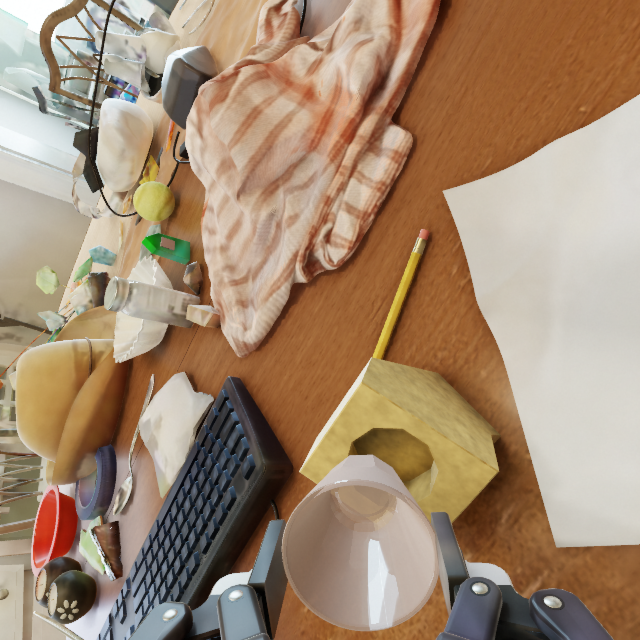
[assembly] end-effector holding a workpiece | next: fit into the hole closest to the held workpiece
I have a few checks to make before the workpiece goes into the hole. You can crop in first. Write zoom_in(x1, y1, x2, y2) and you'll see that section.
zoom_in(220, 390, 470, 640)
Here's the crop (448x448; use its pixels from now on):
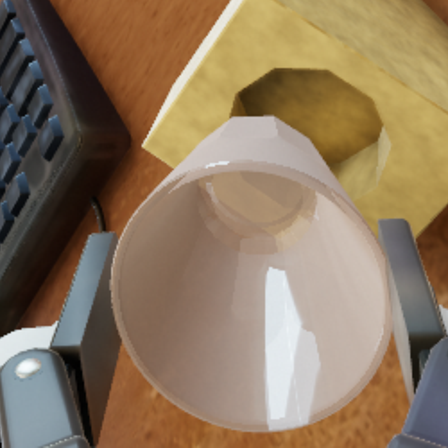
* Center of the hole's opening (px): (305, 140)
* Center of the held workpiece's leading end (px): (257, 175)
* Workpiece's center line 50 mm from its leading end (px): (250, 279)
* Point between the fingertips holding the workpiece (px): (251, 251)
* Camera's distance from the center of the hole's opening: 25.1 cm
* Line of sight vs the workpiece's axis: 25 degrees
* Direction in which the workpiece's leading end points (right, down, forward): [0.12, -0.08, 0.99]
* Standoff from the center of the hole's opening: 16 mm
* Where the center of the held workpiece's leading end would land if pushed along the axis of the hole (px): (265, 142)
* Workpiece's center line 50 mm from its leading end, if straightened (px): (222, 312)
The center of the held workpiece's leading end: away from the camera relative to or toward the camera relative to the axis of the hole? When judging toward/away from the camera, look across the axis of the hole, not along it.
Away
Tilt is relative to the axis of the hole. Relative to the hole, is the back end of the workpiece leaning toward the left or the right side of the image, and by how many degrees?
Toward the right side, 5 degrees
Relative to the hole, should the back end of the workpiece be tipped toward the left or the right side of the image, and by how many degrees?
Toward the left side, 5 degrees
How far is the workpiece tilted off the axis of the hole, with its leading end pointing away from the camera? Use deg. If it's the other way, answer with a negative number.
+11
